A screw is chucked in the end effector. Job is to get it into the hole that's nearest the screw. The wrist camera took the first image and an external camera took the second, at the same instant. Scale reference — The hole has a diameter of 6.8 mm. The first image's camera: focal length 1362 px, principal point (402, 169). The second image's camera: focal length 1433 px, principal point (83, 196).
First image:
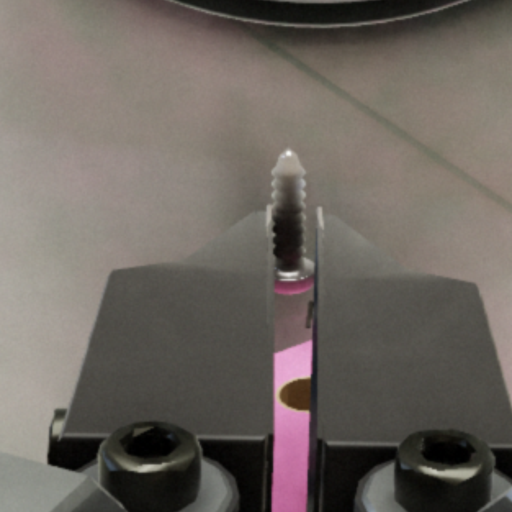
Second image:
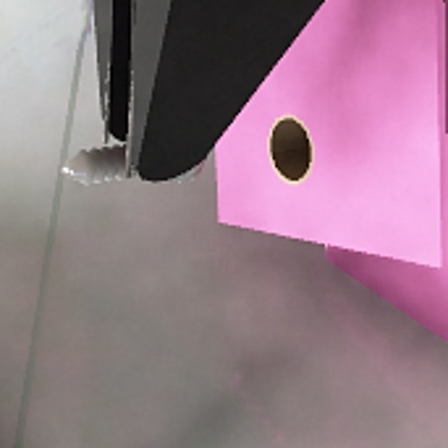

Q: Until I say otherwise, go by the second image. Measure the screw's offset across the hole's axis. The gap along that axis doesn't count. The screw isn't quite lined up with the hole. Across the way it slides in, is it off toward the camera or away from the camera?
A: toward
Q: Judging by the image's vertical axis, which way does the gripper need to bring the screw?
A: Down
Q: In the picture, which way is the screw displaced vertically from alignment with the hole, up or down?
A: Up
